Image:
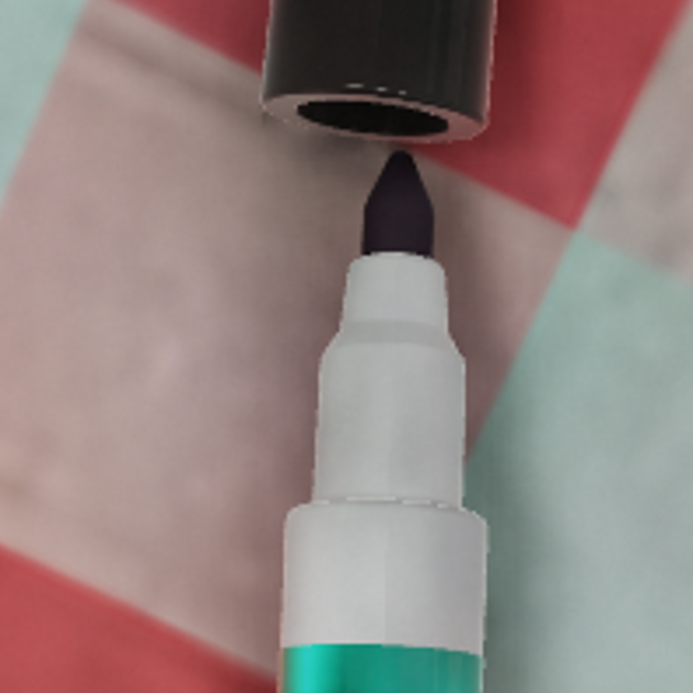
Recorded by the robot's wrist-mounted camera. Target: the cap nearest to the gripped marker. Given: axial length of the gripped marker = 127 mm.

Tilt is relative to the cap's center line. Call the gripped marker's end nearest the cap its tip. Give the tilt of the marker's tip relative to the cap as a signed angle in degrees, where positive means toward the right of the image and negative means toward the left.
-3°
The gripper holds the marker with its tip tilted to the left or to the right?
The tip is tilted to the left.
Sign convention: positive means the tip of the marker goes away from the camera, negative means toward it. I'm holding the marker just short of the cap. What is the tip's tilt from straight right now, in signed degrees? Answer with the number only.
9
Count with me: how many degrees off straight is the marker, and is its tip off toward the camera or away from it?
9 degrees, away from the camera.
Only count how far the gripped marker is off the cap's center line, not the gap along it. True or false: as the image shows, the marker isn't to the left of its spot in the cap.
True
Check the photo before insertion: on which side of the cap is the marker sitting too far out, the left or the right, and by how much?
The right, 2.3 mm
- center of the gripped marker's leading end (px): (401, 153)
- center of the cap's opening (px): (372, 118)
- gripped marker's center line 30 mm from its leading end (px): (385, 568)
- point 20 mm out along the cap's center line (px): (346, 401)
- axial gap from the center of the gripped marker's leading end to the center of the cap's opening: 2.2 mm
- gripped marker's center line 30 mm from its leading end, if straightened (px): (360, 570)
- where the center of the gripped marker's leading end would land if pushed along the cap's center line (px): (404, 121)
